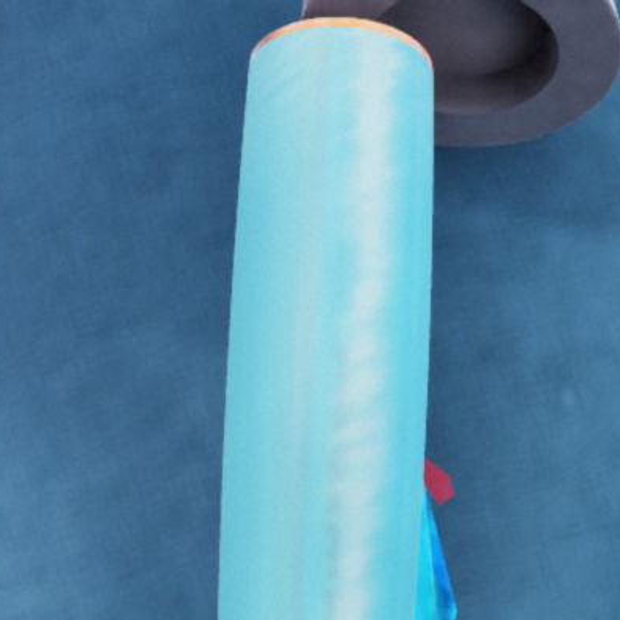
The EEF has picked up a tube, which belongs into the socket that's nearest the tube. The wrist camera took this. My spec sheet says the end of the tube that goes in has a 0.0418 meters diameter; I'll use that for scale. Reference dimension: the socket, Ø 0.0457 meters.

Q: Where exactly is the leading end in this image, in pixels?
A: [341, 65]

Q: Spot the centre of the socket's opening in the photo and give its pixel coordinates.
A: [462, 56]

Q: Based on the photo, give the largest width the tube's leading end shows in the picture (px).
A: 182 px

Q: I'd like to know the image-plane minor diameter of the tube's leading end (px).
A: 92 px

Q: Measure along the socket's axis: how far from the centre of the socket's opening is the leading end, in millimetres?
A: 6.8 mm

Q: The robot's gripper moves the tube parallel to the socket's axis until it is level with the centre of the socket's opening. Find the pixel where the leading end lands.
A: [342, 47]

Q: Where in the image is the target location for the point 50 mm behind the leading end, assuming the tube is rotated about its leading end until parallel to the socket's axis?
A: [331, 237]

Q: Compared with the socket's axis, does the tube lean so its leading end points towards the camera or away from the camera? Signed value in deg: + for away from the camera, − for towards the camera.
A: -12

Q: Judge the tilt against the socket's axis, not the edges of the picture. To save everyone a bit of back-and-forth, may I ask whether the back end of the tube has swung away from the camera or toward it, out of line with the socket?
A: Away
